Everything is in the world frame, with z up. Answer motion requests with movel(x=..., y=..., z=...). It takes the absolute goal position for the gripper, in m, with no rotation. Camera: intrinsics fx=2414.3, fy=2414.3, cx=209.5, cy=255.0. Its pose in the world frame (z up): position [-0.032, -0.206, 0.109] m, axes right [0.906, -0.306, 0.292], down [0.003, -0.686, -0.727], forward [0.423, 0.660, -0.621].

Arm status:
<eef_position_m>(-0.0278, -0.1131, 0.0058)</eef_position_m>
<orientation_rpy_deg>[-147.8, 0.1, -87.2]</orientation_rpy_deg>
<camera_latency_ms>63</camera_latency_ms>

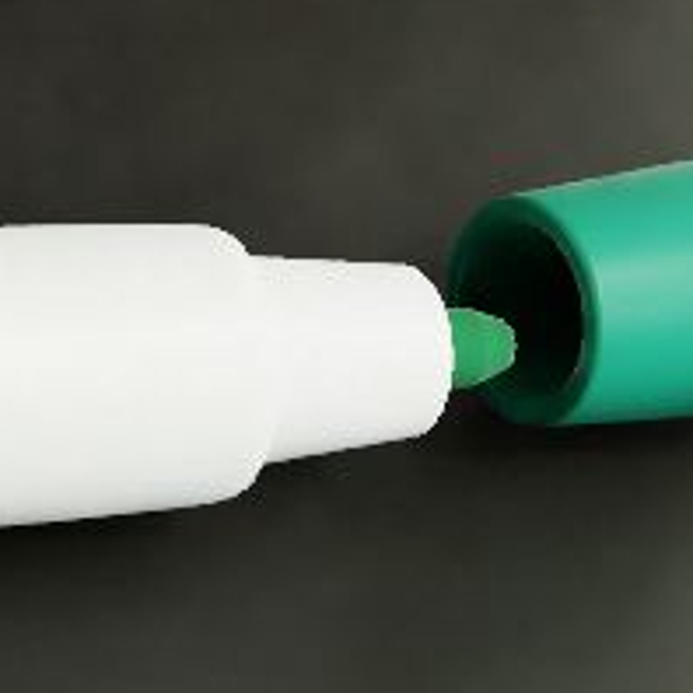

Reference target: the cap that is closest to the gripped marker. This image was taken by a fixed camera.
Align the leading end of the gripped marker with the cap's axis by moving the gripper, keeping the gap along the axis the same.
movel(x=-0.0282, y=-0.1099, z=0.0052)
